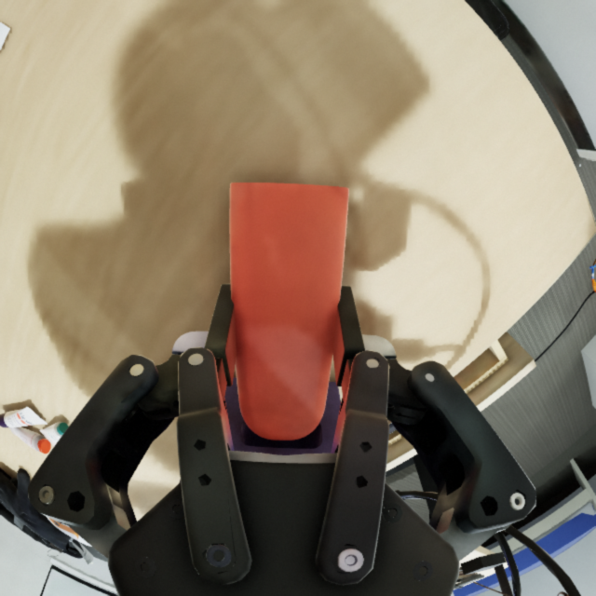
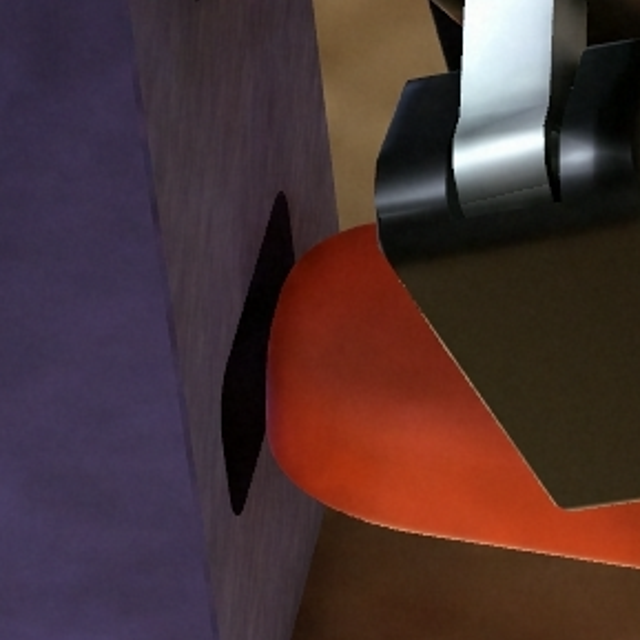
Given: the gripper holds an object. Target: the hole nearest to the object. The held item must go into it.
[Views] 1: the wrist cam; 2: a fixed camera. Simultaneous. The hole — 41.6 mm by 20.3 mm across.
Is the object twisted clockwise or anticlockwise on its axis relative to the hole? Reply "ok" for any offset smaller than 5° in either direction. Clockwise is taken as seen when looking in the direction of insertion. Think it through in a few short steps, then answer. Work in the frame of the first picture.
Across its leading end, its midline runs from (261, 430) to (302, 430)
Matched to the hole, that would run from (261, 429) to (302, 431)
So it's rolled about 2° anticlockwise
Answer: ok
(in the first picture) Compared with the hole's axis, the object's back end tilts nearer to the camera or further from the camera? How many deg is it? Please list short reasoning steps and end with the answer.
Leading end at (282, 430)
50 mm back along its center line: (284, 344)
If it were straight, that would be at (284, 352)
The difference has a component of 8.5 px further from the camera
At about 1.38 px/mm, that's 8.5 / 1.38 = 6.2 mm
Its back end leans asin(6.2 / 50) = 7° that way, so its leading end points nearer to the camera
Answer: further, 7°
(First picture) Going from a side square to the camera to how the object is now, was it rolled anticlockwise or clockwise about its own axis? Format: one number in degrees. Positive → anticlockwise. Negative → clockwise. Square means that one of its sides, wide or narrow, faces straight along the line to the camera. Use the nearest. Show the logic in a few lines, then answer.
Across its leading end, its midline runs from (261, 430) to (302, 430)
Square to the camera, that would run from (261, 429) to (302, 431)
So it's rolled about 1° anticlockwise
Answer: 1
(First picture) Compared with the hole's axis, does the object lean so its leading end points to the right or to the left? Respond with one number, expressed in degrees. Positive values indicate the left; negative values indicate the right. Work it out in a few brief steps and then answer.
Leading end at (282, 430)
50 mm back along its center line: (284, 344)
If it were straight, that would be at (284, 352)
The difference has a component of 0.8 px to the left
At about 2.4 px/mm, that's 0.8 / 2.4 = 0.3 mm
Its back end leans asin(0.3 / 50) = 0° that way
Answer: 0
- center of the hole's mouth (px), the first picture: (281, 432)
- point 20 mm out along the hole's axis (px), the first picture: (282, 405)
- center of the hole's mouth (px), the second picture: (259, 351)
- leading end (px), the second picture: (273, 352)
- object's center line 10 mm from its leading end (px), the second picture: (359, 363)
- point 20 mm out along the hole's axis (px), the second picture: (432, 357)
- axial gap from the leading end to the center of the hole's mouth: 1.6 mm
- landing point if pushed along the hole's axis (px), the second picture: (259, 352)
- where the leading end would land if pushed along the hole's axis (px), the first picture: (282, 432)
